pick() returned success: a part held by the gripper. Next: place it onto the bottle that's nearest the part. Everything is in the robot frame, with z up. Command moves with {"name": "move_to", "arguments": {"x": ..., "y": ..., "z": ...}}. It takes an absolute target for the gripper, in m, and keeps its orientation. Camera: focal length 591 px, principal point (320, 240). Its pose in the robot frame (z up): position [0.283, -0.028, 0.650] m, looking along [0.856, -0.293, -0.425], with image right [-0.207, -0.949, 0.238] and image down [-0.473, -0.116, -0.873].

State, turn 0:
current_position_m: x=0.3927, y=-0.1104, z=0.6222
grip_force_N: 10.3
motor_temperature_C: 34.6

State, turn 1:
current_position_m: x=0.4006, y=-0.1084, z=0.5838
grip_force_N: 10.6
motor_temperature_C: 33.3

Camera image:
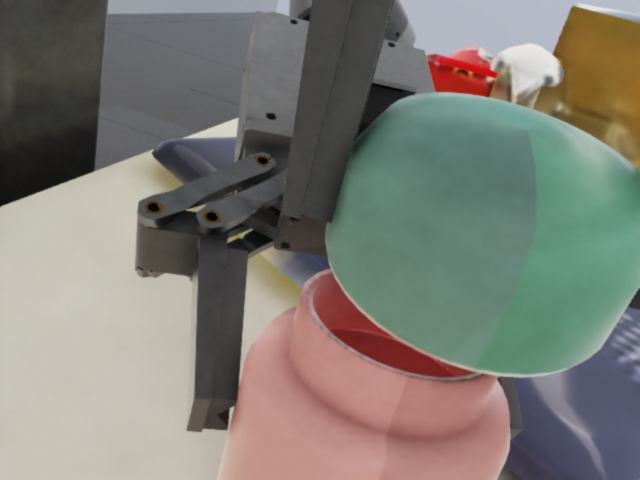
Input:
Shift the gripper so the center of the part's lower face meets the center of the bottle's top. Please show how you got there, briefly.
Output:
Now at x=0.4006, y=-0.1084, z=0.5838
Move by x=0.0034, y=0.0097, z=-0.0183
x: 0.4006 + 0.0034 = 0.4040
y: -0.1084 + 0.0097 = -0.0987
z: 0.5838 - 0.0183 = 0.5655
=> {"name": "move_to", "arguments": {"x": 0.4040, "y": -0.0987, "z": 0.5655}}
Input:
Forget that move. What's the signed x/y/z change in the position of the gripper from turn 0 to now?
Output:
x=0.0079, y=0.0020, z=-0.0384
